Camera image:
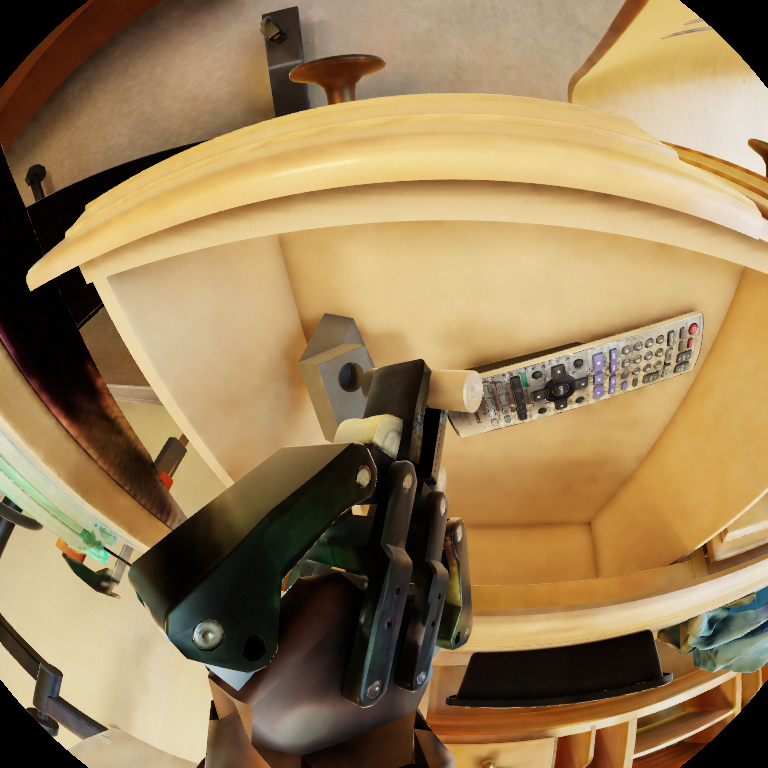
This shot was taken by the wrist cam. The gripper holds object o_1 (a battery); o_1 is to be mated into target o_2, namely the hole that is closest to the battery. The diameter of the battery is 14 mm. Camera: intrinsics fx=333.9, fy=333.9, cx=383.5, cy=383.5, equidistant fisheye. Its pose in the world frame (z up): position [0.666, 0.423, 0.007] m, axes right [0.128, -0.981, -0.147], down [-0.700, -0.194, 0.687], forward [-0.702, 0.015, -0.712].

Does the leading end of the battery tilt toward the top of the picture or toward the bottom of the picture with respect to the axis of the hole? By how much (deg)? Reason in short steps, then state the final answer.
Leading end at [373, 384]
30 mm back along its center line: [430, 388]
If it were straight, that would be at [422, 394]
The difference has a component of 7.0 px toward the top of the picture
At about 2.77 px/mm, that's 7.0 / 2.77 = 2.5 mm
Its rear end leans asin(2.5 / 30) = 5° that way, so its leading end points toward the bottom of the picture
Answer: 5° down

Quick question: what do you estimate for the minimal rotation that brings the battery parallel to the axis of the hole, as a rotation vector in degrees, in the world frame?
[-8, -4, 3]

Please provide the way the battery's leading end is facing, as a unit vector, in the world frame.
[-0.54, 0.73, -0.41]

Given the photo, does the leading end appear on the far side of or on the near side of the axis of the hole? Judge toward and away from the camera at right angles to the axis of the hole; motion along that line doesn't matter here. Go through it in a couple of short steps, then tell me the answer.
Leading end at [373, 384], hole at [351, 377]
Gap along the axis ≈ 27.1 mm
Pushed straight in, it lands at [340, 378]
Its miss has a component of 10.6 px to the near side
Scale that way ≈ 1.71 px/mm
Offset = 10.6 / 1.71 = 6.2 mm
Answer: near side

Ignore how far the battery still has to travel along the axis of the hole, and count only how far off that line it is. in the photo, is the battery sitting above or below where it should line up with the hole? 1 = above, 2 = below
2

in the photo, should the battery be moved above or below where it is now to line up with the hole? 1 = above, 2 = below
1

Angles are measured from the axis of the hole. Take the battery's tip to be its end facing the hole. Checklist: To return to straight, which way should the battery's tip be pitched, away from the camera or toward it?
The tip should be pitched 8° away from the camera.

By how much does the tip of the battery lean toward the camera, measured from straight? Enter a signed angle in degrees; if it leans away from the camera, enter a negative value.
8°
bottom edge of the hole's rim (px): [348, 392]
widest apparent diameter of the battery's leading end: 33 px
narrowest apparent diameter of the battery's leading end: 23 px
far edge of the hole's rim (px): [363, 379]
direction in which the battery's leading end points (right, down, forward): [-0.73, -0.05, 0.68]
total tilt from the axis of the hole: 9°
